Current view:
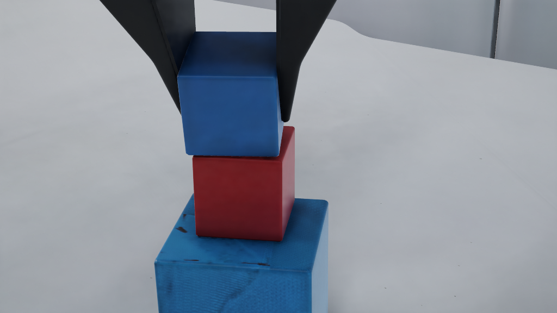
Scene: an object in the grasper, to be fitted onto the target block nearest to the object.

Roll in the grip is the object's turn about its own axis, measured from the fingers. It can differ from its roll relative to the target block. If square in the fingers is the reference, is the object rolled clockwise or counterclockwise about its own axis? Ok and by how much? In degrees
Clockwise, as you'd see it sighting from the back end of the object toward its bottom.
counterclockwise, 0.9°
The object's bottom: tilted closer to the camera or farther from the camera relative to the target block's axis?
farther
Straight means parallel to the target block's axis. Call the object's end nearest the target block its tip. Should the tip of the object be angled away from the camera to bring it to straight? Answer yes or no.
no
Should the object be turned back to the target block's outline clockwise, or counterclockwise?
clockwise
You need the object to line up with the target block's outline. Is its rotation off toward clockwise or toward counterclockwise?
It's off toward counterclockwise.
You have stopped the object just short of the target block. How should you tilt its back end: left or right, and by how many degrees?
Right, 1.9°
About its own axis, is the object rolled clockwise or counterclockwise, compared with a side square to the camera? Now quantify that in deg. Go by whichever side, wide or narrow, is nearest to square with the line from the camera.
clockwise, 9.6°
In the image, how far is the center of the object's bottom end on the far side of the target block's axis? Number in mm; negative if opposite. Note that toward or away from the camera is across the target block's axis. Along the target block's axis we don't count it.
0.6
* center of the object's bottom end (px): (238, 131)
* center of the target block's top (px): (245, 140)
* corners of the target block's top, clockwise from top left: (212, 121), (295, 125), (282, 161), (190, 156)
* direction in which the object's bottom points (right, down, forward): [0.04, 0.81, 0.58]
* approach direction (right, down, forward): [0.01, 0.91, 0.41]
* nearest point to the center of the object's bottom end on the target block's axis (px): (245, 131)
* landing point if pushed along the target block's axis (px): (238, 140)
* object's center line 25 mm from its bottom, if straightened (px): (235, 57)
